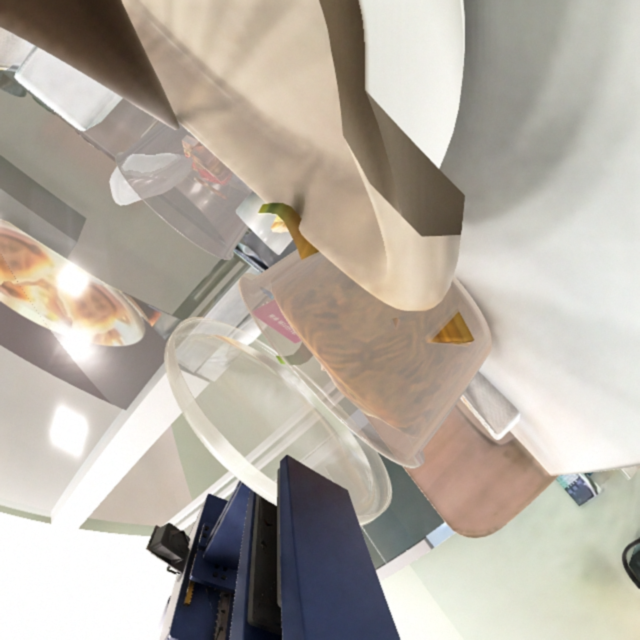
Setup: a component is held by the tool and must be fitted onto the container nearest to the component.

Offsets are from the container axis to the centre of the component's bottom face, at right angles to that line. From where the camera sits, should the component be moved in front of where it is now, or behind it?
behind
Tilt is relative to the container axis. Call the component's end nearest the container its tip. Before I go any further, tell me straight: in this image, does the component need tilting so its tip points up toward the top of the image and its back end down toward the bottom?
No
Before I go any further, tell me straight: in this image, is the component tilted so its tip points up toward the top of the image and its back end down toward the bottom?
Yes
